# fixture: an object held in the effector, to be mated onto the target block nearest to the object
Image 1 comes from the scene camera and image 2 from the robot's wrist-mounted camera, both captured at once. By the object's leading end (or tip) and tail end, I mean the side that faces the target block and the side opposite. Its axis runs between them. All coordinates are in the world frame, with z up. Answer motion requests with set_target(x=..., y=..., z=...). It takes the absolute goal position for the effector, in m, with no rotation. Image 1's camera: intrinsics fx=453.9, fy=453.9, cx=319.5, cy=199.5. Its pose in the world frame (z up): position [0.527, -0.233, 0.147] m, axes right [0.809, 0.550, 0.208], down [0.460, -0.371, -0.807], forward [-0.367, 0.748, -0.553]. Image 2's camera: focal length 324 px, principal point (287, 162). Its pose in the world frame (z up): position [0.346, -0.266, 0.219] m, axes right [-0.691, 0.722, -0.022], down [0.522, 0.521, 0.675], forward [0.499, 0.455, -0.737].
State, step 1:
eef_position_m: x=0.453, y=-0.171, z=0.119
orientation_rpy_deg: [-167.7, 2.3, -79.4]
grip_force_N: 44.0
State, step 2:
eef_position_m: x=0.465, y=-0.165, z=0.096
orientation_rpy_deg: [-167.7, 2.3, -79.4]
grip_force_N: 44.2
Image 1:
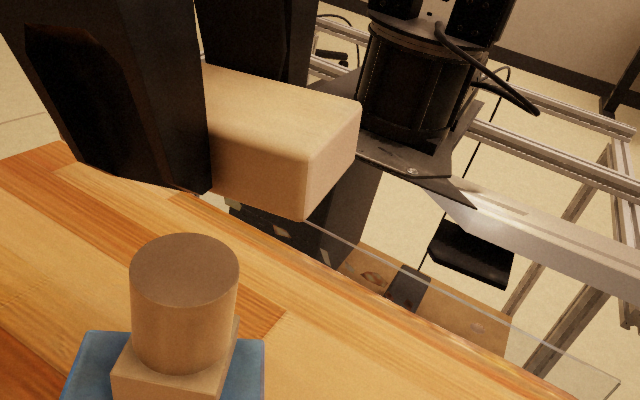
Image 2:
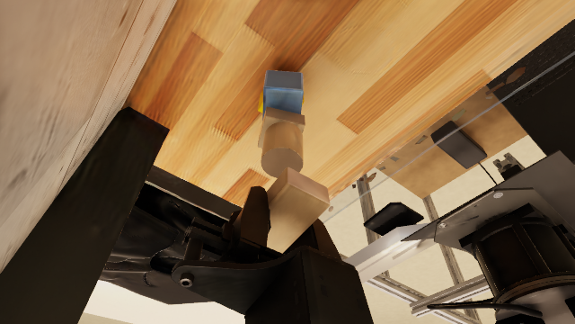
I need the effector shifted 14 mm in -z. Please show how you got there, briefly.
Now at x=0.465, y=-0.165, z=0.096
Move by x=0.000, y=0.000, z=-0.014
x: 0.465 + 0.000 = 0.465
y: -0.165 + 0.000 = -0.165
z: 0.096 - 0.014 = 0.082
So: set_target(x=0.465, y=-0.165, z=0.082)
